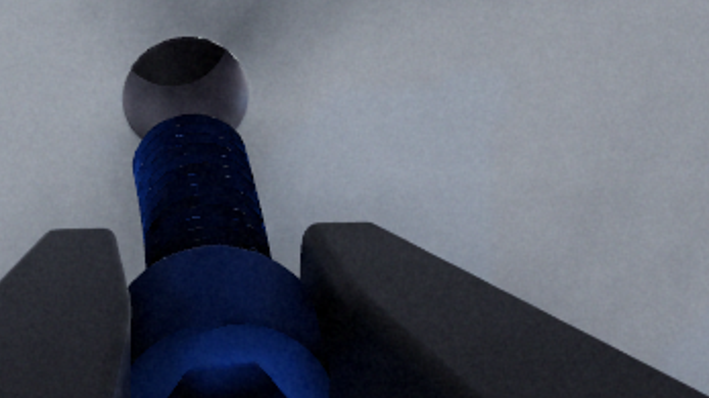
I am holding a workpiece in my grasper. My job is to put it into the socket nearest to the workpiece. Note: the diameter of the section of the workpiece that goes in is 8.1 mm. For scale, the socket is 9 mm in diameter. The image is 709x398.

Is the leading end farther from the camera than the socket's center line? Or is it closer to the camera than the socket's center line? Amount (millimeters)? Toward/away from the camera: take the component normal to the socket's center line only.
Farther, 2 mm

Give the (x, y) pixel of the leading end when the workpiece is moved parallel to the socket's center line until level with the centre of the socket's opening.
(181,117)

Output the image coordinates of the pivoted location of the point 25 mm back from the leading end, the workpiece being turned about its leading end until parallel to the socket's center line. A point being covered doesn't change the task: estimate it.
(223,334)

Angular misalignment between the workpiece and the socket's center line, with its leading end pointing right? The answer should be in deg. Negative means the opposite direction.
1

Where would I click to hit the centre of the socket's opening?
(185,97)

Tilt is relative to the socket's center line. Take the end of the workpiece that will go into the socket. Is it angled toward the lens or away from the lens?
Toward the lens

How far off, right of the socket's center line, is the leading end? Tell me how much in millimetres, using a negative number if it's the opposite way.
-1

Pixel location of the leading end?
(190,159)

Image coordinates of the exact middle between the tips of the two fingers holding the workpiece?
(186,310)

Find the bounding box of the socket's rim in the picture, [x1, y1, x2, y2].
[124, 38, 247, 154]

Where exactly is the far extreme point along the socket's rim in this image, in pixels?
(196,153)
